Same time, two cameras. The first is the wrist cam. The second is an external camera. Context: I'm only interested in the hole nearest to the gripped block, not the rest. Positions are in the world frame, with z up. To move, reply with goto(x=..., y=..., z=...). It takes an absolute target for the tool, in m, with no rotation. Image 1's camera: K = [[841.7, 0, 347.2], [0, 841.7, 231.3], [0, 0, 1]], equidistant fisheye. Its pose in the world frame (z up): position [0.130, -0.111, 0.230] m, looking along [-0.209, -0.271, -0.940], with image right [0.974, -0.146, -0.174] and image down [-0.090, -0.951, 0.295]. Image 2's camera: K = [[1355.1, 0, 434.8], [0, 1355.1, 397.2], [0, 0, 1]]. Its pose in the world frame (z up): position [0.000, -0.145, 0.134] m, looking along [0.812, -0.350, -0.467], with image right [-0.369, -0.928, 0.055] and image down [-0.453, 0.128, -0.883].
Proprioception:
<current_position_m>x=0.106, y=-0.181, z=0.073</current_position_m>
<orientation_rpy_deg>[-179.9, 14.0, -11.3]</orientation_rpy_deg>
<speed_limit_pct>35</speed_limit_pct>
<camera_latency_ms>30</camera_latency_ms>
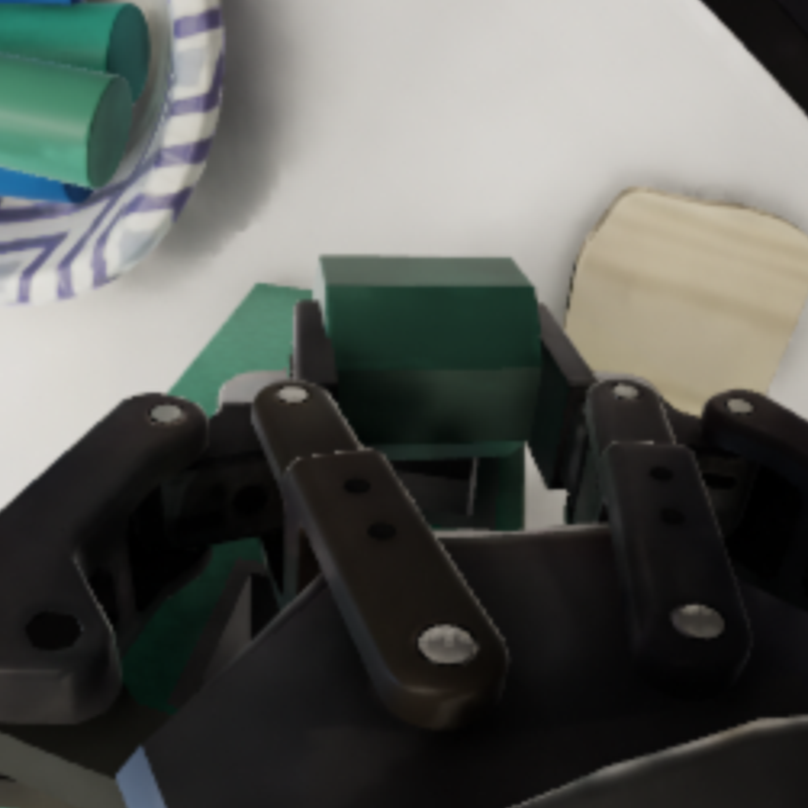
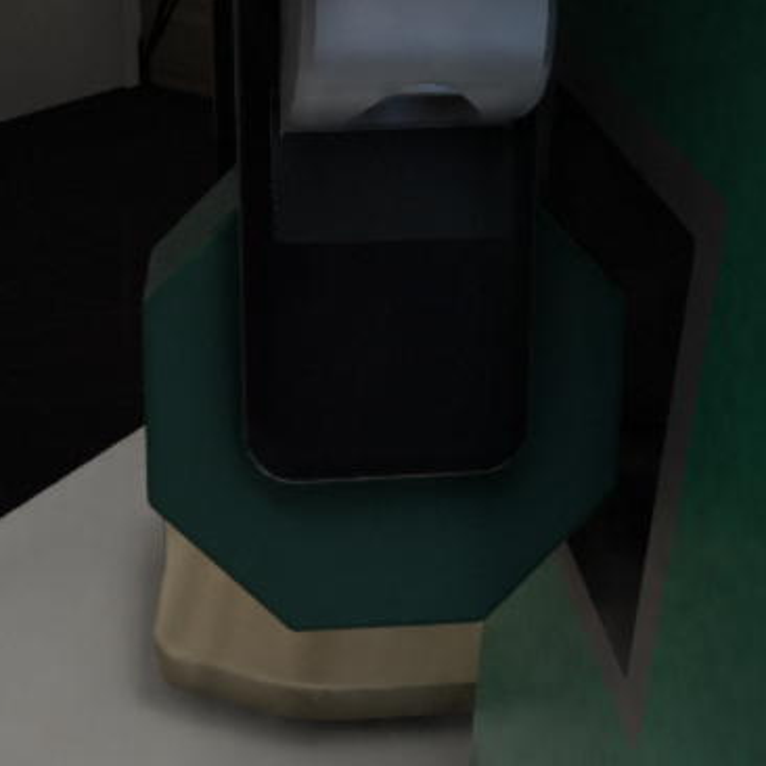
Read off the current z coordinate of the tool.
0.073
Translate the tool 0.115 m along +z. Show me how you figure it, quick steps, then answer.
Now at x=0.106, y=-0.181, z=0.073
Move by x=0.000, y=0.000, z=0.115
x: 0.106 + 0.000 = 0.106
y: -0.181 + 0.000 = -0.181
z: 0.073 + 0.115 = 0.188
Answer: goto(x=0.106, y=-0.181, z=0.188)
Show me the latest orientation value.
[-179.9, 14.0, -11.3]
